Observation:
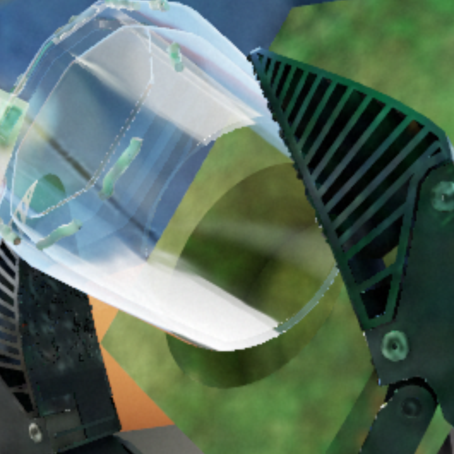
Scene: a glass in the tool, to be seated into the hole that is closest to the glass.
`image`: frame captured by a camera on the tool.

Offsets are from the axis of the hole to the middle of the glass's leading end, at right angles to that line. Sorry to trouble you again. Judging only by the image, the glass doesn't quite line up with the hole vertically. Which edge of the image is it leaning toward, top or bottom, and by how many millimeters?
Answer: Top, 9.0 mm
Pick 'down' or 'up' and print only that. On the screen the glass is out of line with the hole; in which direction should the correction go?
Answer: down
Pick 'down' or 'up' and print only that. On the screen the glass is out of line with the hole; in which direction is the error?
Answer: up
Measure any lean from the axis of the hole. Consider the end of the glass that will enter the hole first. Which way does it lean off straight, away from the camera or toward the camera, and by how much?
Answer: Away from the camera, 14°
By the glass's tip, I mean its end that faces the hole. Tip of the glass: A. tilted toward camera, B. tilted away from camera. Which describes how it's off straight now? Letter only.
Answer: B
